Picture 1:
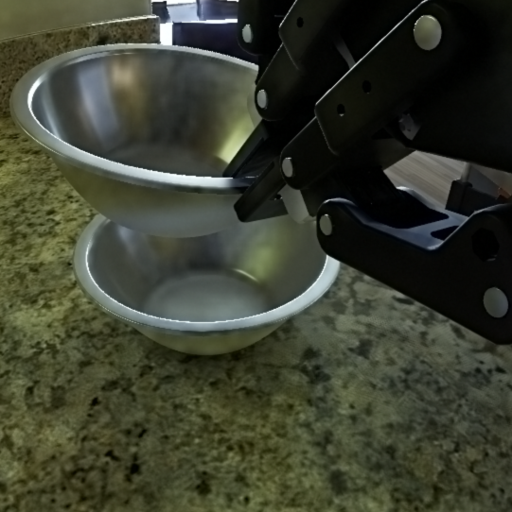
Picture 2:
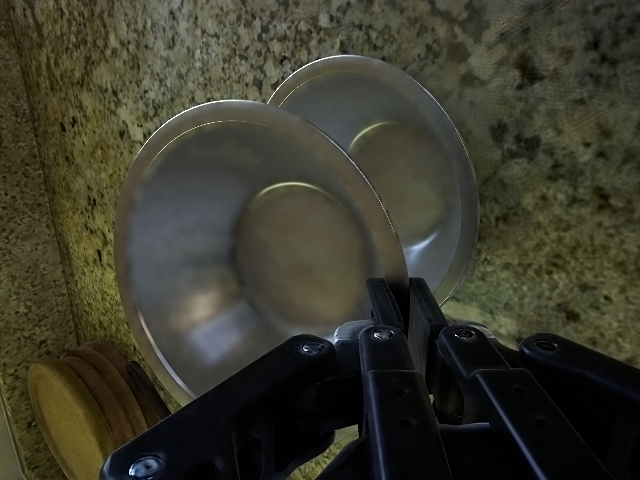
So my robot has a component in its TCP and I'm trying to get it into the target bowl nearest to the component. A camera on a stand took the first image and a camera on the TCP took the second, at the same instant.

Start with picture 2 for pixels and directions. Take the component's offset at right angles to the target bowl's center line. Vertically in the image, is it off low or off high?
Low
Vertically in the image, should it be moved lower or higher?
Higher
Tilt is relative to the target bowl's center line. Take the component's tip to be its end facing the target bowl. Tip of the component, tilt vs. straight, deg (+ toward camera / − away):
-13°
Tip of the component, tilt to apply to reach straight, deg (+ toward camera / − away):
13°
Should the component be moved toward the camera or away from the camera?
toward the camera
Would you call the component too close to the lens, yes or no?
No
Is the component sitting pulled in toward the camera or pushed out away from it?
Pushed out away from the camera, 10 mm.
